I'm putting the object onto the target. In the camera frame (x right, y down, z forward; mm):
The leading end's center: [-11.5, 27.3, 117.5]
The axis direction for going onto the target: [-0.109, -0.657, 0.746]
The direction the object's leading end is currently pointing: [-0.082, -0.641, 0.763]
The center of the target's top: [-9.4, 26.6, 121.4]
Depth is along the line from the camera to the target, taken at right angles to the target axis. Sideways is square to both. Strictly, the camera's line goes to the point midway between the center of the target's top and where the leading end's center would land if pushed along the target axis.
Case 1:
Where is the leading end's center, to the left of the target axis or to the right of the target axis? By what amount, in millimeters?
2.5 mm left
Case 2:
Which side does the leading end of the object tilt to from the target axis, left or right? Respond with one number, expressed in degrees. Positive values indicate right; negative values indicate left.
2
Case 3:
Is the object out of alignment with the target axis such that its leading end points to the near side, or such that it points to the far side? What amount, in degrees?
1° to the far side
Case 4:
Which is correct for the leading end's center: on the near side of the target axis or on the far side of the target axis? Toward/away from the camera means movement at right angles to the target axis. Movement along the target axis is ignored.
near side
